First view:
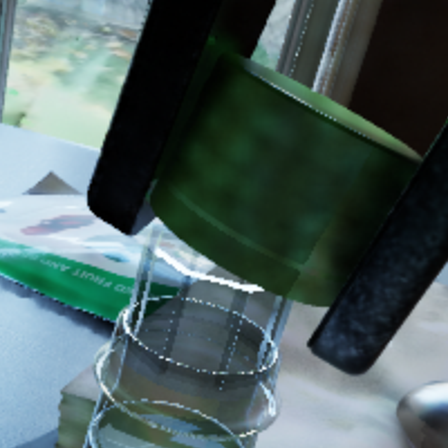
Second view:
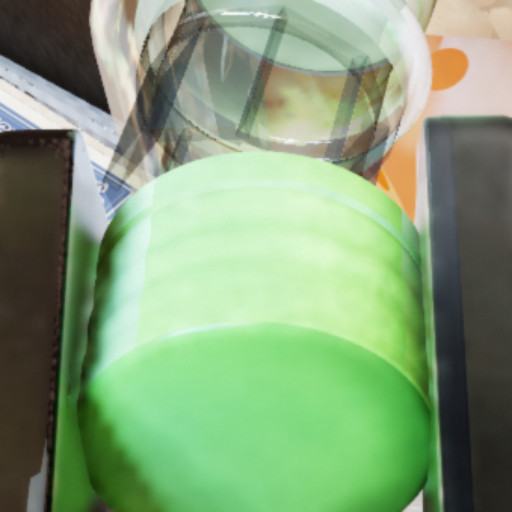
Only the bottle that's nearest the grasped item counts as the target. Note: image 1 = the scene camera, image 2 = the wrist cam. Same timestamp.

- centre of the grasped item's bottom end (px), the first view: [246, 247]
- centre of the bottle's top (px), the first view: [224, 254]
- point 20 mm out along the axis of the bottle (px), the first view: [270, 88]
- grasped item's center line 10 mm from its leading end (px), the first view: [289, 170]
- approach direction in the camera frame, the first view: [-0.22, 0.83, 0.51]
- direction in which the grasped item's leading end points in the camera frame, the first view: [-0.43, 0.79, 0.44]
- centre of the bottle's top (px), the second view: [231, 216]
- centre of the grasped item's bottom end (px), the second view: [263, 277]
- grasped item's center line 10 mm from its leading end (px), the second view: [259, 371]
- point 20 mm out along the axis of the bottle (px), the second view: [161, 427]
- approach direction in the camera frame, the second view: [0.20, -0.74, 0.64]
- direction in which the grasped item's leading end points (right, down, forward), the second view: [0.00, -0.67, 0.74]
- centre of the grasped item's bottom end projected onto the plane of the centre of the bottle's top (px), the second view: [272, 249]
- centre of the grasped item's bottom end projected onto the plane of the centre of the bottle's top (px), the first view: [239, 270]
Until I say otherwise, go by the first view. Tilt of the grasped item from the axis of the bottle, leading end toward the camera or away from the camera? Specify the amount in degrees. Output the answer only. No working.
toward, 5 degrees
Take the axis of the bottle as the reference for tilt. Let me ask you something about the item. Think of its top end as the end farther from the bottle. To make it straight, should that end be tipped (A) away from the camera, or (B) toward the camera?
B
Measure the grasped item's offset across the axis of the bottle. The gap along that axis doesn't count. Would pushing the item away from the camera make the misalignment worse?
No
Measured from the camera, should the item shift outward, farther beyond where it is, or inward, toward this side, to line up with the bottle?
Outward
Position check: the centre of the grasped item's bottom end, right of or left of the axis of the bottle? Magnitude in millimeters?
right, 2.4 mm
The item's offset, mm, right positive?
2.4 mm
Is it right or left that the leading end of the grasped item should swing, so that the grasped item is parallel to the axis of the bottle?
right
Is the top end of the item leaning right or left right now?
Right
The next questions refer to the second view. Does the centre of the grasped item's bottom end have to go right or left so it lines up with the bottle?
left
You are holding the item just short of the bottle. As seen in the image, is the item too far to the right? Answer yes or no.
Yes
